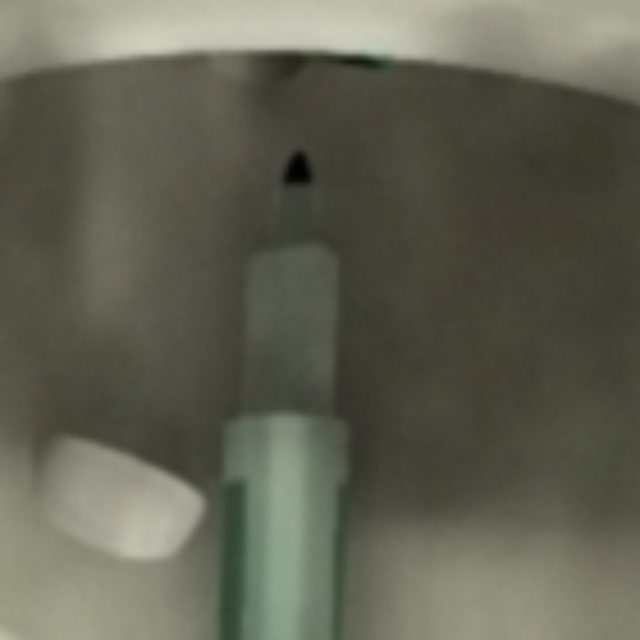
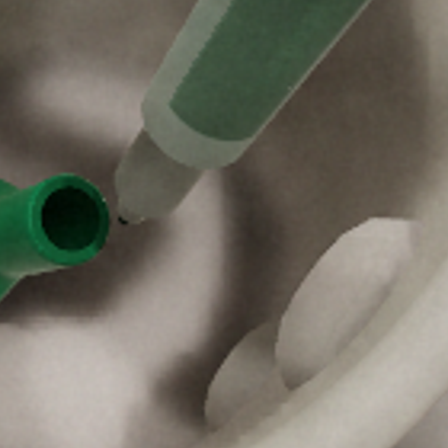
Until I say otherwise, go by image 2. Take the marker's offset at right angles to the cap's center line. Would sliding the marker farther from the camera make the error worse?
Yes

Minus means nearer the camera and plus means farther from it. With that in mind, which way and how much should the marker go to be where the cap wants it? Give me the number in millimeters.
-2.3 mm

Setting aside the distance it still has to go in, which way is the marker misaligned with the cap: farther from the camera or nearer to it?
Farther

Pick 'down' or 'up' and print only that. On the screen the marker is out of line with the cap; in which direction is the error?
down

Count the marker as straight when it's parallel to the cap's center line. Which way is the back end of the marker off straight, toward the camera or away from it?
Toward the camera, by 4°.

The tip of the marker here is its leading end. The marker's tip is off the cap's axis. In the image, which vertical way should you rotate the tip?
Up

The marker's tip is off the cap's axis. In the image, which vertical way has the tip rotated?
Down
